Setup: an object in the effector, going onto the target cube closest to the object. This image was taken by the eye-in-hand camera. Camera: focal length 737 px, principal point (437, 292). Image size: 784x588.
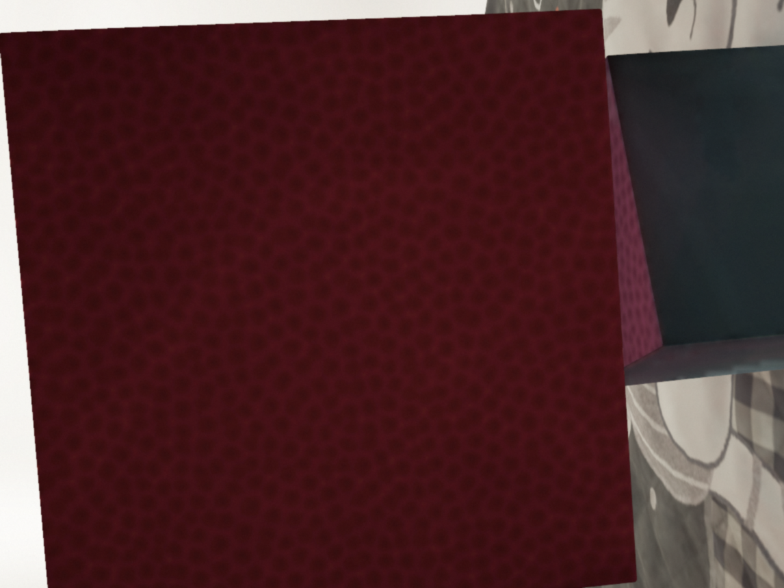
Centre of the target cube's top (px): (588, 244)
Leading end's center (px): (551, 294)
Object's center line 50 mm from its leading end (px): (343, 309)
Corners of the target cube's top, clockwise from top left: (605, 53), (663, 348), (575, 392), (540, 178)
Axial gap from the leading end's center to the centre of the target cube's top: 6.5 mm
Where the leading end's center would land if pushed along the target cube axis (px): (577, 291)
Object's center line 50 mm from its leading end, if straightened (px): (343, 313)

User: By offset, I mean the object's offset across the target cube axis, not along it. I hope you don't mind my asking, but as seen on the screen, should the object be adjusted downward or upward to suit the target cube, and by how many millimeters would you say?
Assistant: Upward, 10.7 mm

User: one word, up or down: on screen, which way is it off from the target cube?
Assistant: down

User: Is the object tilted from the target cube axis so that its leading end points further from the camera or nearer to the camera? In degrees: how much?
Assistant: Nearer, 1°

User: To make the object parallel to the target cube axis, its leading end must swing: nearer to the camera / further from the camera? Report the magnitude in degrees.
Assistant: Further, 1°

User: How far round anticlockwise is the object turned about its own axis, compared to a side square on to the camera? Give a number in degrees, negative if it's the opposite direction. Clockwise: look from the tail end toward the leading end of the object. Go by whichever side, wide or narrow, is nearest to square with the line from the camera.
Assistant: -2

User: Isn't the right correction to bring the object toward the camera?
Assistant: Yes

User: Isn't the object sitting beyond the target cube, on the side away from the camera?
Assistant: Yes

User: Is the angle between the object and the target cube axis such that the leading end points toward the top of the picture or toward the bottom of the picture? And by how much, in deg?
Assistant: Down, 1°

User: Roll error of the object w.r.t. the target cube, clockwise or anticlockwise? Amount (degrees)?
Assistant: Clockwise, 16°

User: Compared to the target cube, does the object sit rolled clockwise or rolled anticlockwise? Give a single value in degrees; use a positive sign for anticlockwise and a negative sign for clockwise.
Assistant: -16
